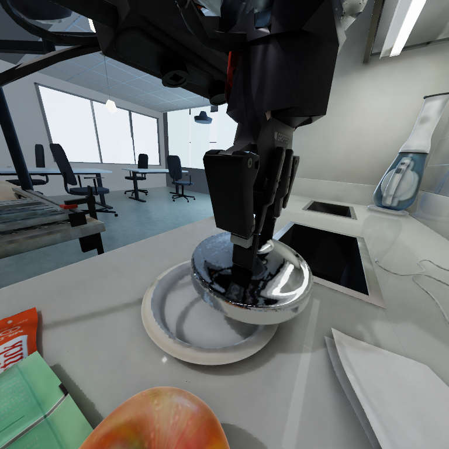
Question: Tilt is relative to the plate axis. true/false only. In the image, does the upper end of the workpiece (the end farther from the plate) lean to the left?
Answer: false
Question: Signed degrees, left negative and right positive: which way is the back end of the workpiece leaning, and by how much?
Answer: +2.0°
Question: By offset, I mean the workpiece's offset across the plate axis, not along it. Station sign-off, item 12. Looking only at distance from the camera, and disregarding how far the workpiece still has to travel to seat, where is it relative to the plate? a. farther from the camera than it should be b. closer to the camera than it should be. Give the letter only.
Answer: a
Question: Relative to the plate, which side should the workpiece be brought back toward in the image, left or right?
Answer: Left
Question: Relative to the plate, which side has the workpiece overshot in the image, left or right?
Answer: Right
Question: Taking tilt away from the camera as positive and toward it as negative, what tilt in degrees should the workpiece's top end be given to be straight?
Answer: +5.2°
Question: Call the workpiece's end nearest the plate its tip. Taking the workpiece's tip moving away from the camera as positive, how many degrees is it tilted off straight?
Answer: 5.2°
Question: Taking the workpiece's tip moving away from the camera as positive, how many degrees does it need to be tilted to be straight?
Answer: -5.2°
